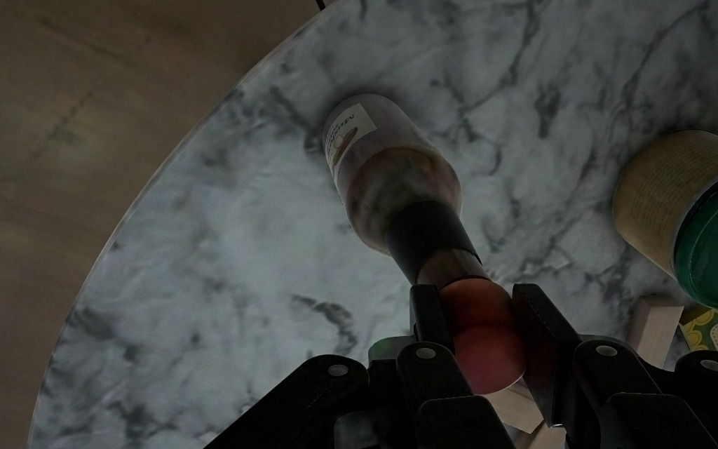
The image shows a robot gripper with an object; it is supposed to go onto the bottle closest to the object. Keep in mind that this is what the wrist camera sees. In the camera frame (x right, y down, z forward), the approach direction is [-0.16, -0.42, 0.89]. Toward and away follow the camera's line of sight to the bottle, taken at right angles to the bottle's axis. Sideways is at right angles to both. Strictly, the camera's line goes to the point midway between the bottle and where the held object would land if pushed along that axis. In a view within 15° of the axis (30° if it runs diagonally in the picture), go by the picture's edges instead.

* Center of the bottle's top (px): (466, 306)
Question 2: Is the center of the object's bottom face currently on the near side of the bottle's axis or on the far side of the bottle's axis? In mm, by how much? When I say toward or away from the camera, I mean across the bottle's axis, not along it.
0.3 mm to the near side
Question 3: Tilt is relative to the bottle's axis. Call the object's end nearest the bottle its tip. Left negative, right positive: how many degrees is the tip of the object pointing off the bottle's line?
9.9°
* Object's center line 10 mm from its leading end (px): (475, 337)
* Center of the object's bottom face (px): (470, 314)
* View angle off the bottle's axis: 38.3°
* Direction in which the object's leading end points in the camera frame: [0.01, -0.47, 0.88]
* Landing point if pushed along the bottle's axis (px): (465, 306)
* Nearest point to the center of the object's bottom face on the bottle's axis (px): (471, 314)
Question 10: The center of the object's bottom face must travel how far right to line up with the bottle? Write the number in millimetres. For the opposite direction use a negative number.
0.3
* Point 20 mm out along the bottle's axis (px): (490, 348)
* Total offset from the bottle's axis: 0.4 mm
